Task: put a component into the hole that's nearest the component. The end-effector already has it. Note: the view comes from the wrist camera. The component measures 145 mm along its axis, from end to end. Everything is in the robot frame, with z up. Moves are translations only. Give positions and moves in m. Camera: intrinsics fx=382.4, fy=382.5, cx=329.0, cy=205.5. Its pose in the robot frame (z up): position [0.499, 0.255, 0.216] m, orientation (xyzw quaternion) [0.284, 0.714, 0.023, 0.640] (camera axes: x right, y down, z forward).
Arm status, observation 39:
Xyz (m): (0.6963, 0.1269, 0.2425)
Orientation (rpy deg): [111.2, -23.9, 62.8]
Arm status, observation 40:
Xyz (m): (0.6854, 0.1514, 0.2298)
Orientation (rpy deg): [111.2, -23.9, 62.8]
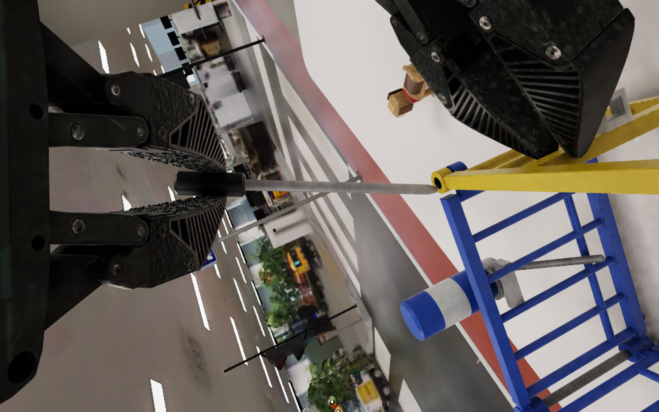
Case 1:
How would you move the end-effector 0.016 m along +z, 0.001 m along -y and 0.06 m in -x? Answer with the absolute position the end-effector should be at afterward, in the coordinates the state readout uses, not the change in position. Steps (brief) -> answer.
Now at (0.6854, 0.1514, 0.2298)
Move by (-0.0600, -0.0010, 0.0160)
x: 0.6854 - 0.0600 = 0.6254
y: 0.1514 - 0.0010 = 0.1504
z: 0.2298 + 0.0160 = 0.2458
Answer: (0.6254, 0.1504, 0.2458)

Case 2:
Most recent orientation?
[111.2, -23.9, 62.8]
